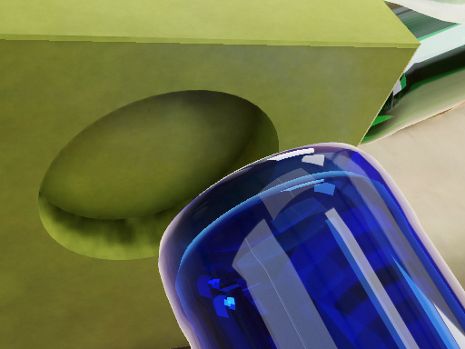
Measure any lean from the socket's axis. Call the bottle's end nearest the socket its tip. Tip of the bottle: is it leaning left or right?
Left.

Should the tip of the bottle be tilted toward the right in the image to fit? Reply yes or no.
yes

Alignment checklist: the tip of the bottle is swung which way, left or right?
left

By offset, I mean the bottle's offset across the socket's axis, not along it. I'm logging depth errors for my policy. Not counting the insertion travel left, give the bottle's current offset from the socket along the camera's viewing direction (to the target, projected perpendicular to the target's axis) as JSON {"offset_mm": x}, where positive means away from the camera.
{"offset_mm": 11.6}

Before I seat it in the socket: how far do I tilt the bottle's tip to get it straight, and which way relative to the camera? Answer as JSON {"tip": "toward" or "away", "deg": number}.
{"tip": "away", "deg": 11}

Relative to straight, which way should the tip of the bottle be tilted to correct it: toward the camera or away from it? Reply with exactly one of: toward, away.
away

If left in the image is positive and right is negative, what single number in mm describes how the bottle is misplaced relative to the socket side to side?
-21.3 mm
